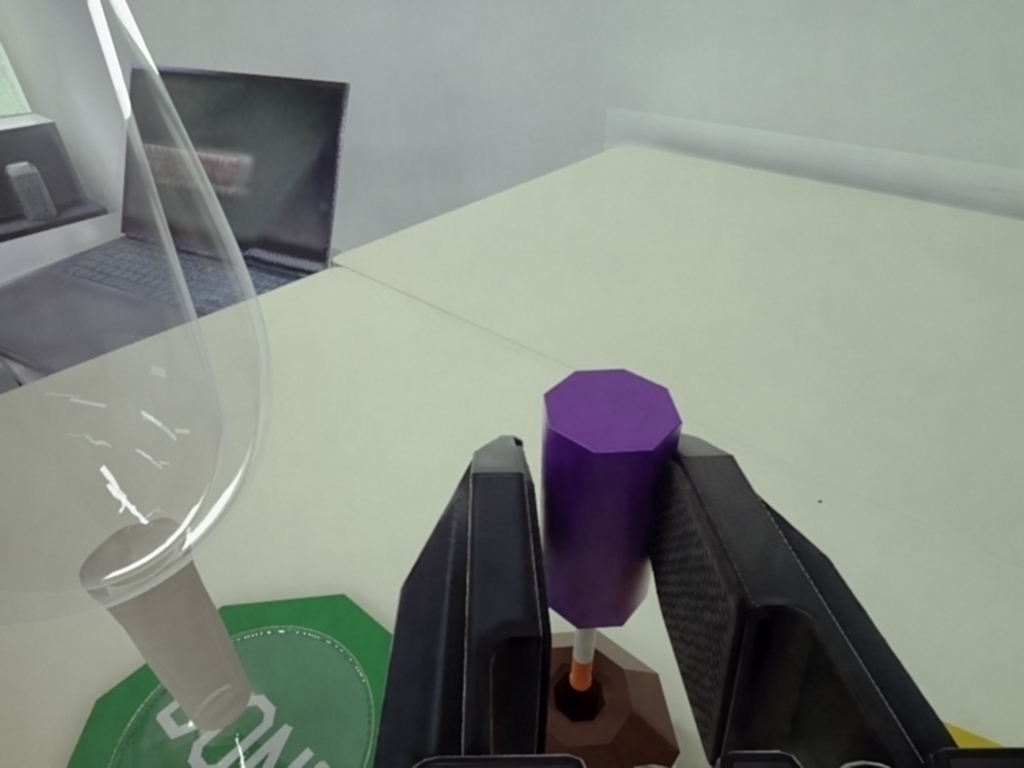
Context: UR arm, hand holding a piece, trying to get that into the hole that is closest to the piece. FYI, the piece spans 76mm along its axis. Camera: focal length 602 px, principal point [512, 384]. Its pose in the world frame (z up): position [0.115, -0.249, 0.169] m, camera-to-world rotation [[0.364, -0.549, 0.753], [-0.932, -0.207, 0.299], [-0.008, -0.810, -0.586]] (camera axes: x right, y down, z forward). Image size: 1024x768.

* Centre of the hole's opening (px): [579, 692]
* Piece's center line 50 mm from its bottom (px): [597, 530]
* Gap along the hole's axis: 7.1 mm
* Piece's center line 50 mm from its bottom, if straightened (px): [597, 526]
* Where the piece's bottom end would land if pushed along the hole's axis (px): [578, 700]

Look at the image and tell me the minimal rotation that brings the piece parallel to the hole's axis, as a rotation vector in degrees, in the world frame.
[0, 1, 0]

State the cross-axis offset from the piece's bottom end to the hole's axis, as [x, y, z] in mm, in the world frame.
[1.9, 0.3, 0.0]

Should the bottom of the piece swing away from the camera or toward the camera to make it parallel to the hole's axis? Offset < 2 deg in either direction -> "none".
none

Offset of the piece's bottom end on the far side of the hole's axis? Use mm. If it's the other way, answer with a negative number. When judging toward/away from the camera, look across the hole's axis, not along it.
-1.9

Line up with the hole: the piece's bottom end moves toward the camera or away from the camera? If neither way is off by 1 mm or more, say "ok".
Away

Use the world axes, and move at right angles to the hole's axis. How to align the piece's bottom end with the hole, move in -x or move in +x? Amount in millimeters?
+x, 1.9 mm

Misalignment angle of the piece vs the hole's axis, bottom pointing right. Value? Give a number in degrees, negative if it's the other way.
0
